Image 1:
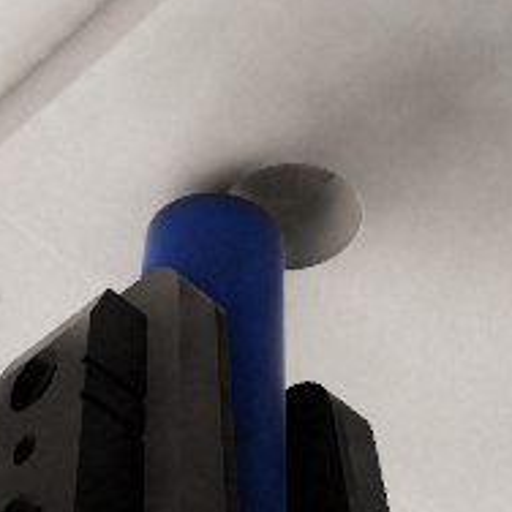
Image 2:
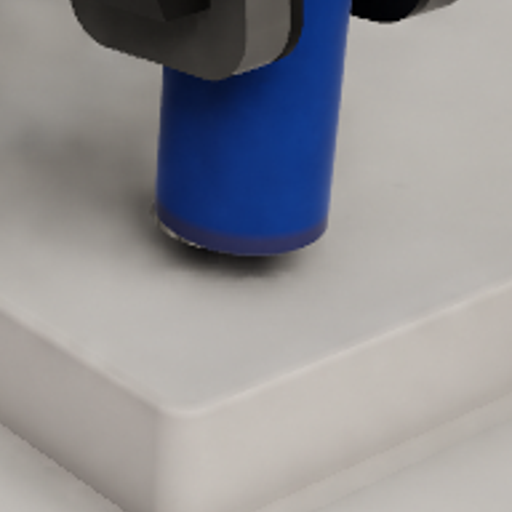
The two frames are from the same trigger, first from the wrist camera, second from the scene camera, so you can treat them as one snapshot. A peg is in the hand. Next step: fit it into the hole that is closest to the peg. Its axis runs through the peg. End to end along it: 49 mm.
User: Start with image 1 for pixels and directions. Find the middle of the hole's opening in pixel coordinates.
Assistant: (289, 219)
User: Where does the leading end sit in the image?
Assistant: (214, 241)
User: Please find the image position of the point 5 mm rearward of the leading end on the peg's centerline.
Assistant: (212, 271)
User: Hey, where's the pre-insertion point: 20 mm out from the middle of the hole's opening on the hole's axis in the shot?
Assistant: (303, 343)
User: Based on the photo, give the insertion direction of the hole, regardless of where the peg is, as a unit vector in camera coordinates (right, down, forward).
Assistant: [0.08, -0.64, 0.77]
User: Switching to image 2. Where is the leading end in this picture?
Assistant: (239, 216)
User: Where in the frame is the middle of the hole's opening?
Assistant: (236, 215)
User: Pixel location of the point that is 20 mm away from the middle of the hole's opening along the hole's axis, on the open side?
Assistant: (246, 30)
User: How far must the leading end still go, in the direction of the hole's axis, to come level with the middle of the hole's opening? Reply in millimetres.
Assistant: 4.1 mm
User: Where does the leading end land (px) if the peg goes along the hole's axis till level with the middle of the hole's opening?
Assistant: (237, 255)
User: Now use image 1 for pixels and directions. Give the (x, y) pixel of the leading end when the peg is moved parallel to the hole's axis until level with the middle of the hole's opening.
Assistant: (213, 218)
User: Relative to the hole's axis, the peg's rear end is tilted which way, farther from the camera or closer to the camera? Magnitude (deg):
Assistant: farther, 1 degree
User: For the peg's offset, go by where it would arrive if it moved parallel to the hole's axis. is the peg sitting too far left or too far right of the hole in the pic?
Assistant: too far left
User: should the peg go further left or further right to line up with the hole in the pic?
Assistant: further right
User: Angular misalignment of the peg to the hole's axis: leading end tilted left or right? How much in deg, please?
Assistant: right, 4 degrees
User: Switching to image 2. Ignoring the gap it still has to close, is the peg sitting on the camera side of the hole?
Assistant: Yes
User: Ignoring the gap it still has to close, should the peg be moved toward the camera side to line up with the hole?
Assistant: No
